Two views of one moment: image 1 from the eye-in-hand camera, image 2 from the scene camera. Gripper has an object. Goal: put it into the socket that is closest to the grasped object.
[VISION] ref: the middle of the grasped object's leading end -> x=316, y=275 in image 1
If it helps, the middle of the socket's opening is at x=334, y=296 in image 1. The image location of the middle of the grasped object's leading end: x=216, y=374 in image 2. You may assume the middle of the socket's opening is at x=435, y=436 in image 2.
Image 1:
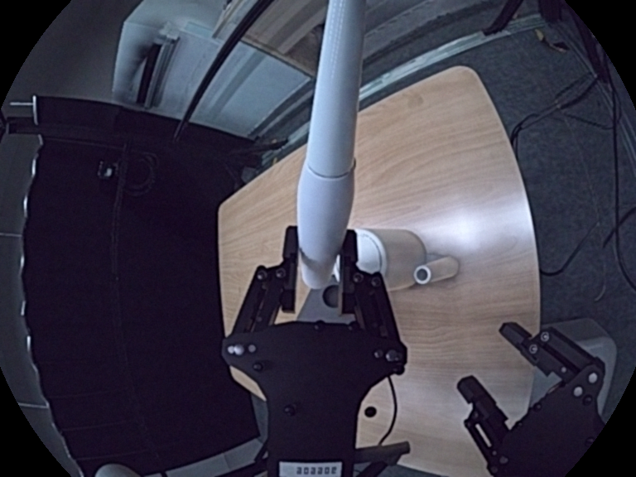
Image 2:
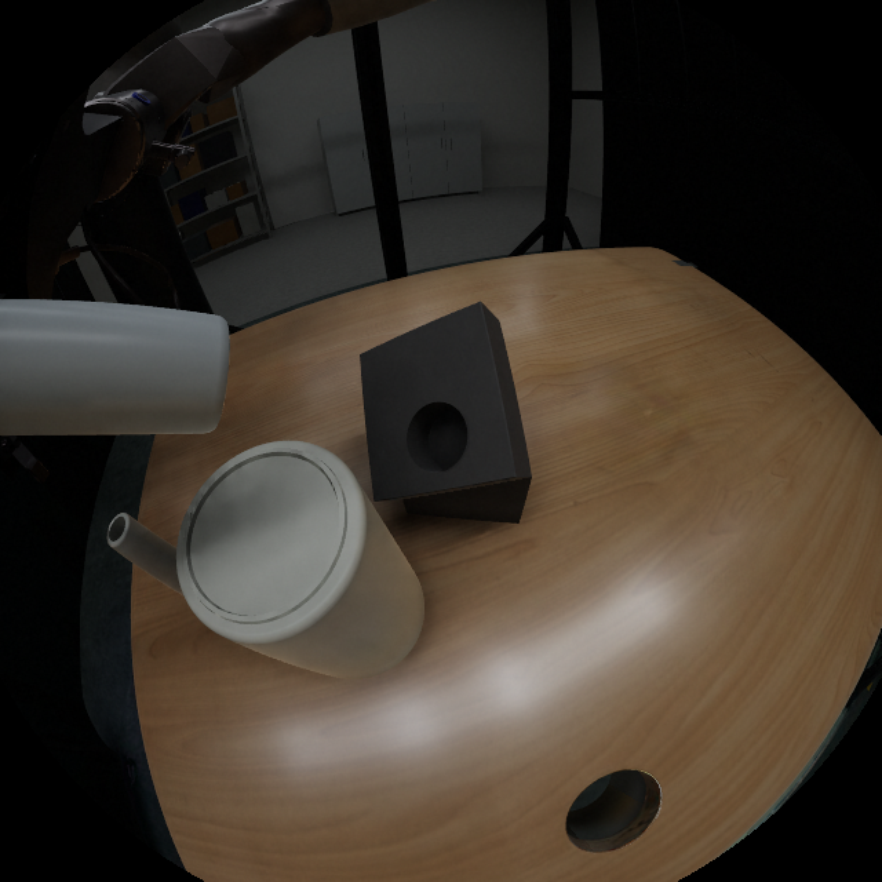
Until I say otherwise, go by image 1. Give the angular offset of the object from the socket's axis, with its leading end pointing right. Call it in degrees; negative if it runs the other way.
-11
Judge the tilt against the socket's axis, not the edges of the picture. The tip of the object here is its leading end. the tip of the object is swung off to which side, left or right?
left
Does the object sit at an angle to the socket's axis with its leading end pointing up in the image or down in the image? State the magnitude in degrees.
up, 1 deg
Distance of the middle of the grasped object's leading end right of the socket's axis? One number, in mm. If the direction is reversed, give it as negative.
-6.3
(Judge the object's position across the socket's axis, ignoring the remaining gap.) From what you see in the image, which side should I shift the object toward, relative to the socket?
The right
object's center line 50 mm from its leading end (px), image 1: x=318, y=257
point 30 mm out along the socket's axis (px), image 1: x=331, y=291
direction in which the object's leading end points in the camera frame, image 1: [-0.03, 0.40, 0.92]
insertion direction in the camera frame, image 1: [0.16, 0.41, 0.90]
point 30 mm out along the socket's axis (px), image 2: x=391, y=428
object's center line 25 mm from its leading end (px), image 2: x=103, y=368
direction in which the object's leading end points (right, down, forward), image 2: [0.64, -0.02, 0.77]
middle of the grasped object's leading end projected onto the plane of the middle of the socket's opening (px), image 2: x=446, y=428
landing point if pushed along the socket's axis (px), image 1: x=329, y=295
